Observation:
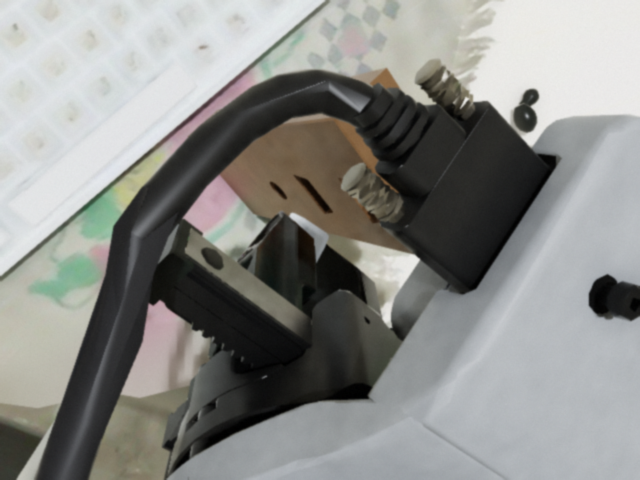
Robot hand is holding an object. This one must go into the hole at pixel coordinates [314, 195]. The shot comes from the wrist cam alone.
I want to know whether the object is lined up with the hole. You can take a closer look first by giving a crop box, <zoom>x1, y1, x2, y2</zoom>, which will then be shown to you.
<zoom>280, 140, 420, 280</zoom>
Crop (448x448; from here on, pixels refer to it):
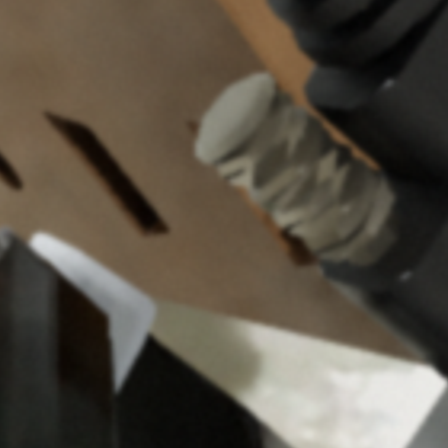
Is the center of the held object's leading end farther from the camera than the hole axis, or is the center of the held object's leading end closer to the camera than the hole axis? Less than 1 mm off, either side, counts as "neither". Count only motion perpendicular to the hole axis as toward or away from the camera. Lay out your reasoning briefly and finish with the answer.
Leading end at [107, 265], hole at [111, 177]
Gap along the axis ≈ 11.1 mm
Pushed straight in, it lands at [176, 196]
Its miss has a component of 33.1 px closer to the camera
Scale that way ≈ 2.59 px/mm
Offset = 33.1 / 2.59 = 12.8 mm
=> Closer
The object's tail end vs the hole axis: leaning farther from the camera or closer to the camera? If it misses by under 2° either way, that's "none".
Closer
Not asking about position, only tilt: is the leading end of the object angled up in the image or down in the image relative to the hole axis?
Up
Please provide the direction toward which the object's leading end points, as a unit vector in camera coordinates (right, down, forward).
[0.41, -0.87, 0.26]
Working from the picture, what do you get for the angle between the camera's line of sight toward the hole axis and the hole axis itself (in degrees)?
73°
